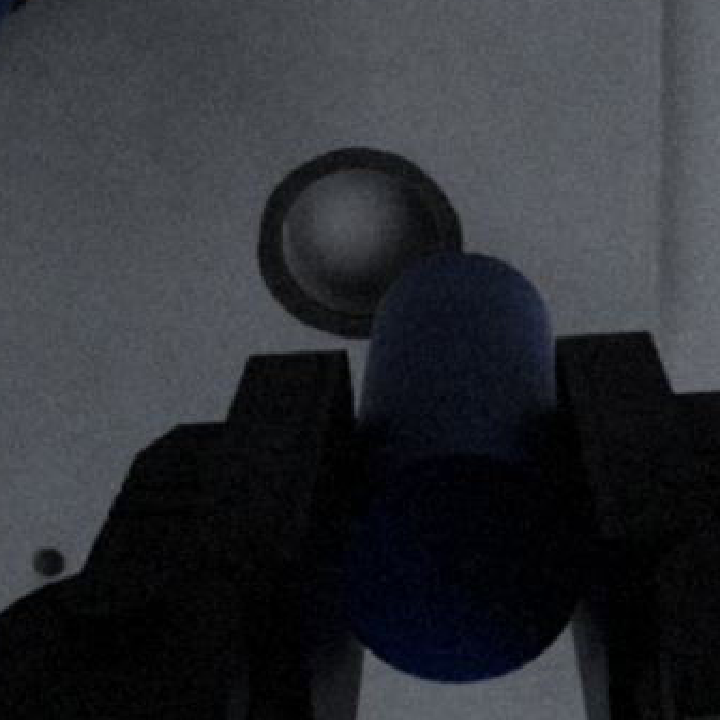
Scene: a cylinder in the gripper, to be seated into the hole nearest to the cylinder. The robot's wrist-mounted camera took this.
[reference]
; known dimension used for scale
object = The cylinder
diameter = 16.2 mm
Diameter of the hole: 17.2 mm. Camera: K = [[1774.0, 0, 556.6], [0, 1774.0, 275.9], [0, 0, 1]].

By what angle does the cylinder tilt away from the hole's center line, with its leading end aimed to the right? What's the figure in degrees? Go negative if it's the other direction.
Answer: 1
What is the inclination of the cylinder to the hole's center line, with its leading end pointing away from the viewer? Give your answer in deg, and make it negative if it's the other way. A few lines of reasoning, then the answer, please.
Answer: If it were straight, the cylinder would be seen about 22° from end-on
It's seen about 18° from end-on
Its tail end leans 22 - 18 = 4° toward the viewer, so its leading end points away from the viewer
Answer: 4
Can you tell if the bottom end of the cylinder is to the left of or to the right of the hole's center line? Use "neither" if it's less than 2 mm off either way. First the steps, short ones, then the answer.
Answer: Leading end at [461, 336], hole at [360, 244]
Gap along the axis ≈ 33.5 mm
Pushed straight in, it lands at [459, 222]
Its miss has a component of 97.6 px to the right
Scale that way ≈ 9.24 px/mm
Offset = 97.6 / 9.24 = 10.6 mm
Answer: right
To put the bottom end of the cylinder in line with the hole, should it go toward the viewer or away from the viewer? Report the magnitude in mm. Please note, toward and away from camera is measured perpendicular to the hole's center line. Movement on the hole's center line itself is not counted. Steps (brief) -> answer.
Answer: Leading end at [461, 336], hole at [360, 244]
Gap along the axis ≈ 33.5 mm
Pushed straight in, it lands at [459, 222]
Its miss has a component of 29.2 px toward the viewer
Scale that way ≈ 8.73 px/mm
Offset = 29.2 / 8.73 = 3.3 mm
Answer: 3.3 mm away
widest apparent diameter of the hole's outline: 159 px
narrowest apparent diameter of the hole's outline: 147 px
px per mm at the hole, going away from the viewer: 8.7
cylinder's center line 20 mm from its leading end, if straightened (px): [463, 429]
